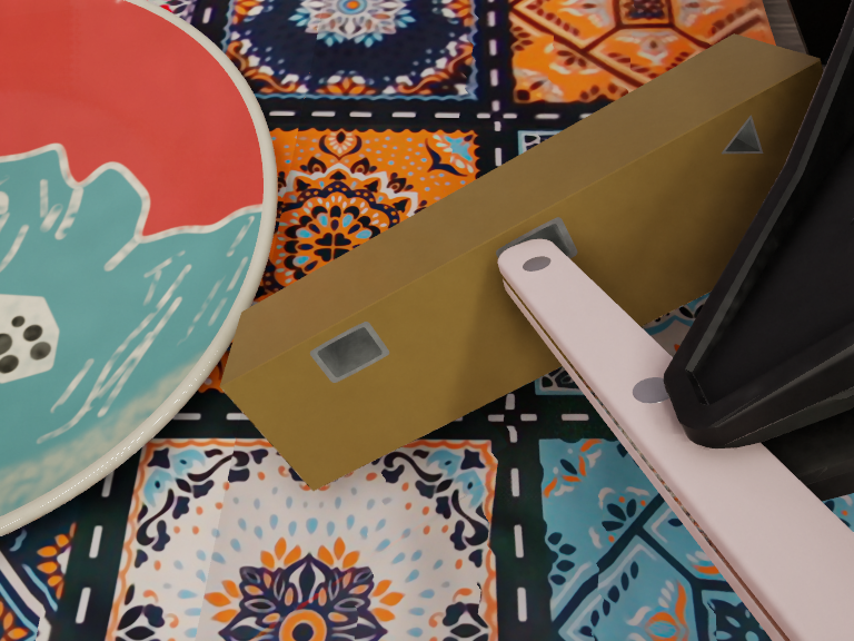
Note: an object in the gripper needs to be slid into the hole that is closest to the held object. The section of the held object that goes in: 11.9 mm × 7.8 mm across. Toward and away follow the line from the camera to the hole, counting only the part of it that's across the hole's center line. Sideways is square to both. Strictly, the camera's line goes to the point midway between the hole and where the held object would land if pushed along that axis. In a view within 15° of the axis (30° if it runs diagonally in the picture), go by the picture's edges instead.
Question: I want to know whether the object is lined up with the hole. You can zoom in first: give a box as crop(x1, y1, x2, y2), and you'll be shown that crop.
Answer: crop(440, 200, 600, 360)
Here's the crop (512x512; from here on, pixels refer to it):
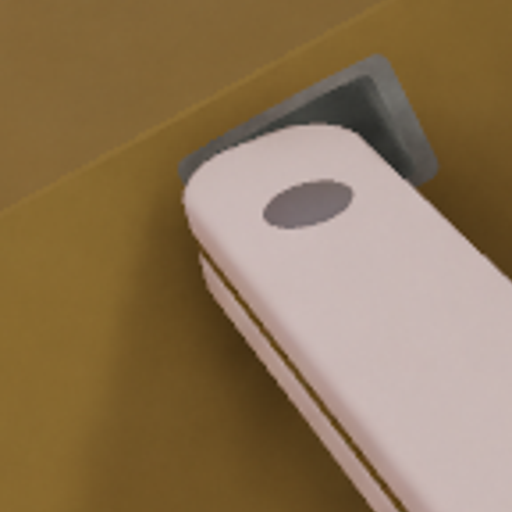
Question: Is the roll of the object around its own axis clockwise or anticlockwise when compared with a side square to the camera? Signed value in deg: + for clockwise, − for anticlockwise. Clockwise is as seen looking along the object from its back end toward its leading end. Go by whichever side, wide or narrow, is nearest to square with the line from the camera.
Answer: 23
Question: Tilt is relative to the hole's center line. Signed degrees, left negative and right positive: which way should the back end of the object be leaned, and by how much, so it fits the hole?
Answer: -7°
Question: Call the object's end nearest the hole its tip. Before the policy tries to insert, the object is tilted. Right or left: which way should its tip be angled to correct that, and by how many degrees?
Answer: Right, 7 degrees
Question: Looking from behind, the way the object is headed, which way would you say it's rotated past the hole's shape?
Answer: Clockwise.
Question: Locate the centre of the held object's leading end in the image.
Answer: [260, 189]
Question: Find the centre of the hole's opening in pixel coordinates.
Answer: [308, 168]
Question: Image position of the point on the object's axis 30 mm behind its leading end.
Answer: [446, 399]
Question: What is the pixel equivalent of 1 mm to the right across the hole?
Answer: 15.5
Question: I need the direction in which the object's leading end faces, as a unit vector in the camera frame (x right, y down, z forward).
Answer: [-0.22, -0.45, 0.87]
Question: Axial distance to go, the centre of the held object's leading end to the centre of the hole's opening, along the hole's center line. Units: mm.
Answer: 1.8 mm
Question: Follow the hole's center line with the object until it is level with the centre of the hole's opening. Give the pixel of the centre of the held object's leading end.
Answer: [255, 177]
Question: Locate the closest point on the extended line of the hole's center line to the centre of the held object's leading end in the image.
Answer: [315, 179]
